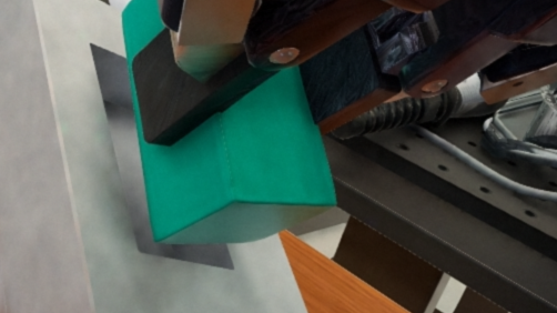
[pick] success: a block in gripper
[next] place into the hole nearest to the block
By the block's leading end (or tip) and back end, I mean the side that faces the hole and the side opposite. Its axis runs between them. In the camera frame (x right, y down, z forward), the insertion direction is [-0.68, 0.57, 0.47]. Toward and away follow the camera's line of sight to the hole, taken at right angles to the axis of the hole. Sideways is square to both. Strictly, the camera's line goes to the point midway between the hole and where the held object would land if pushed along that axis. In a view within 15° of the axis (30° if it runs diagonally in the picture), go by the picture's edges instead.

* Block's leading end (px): (184, 125)
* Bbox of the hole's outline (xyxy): [87, 41, 235, 270]
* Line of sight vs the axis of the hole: 58.4 degrees
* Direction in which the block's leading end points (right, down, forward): [-0.55, 0.41, 0.72]
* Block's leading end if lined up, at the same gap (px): (191, 124)
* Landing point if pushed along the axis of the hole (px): (151, 152)
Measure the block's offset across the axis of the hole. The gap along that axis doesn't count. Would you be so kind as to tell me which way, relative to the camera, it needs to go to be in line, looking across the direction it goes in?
Away from the camera
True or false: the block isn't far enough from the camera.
True
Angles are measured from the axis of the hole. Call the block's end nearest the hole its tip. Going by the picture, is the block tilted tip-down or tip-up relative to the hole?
tip-up
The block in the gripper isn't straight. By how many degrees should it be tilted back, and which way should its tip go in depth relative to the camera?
18.2°, tip toward the camera
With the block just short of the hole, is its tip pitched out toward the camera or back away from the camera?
Back away from the camera
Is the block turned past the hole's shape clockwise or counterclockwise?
counterclockwise
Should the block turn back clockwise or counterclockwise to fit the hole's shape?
clockwise
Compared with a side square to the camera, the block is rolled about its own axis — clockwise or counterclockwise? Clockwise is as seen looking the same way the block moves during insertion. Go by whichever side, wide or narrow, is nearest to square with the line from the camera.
Clockwise
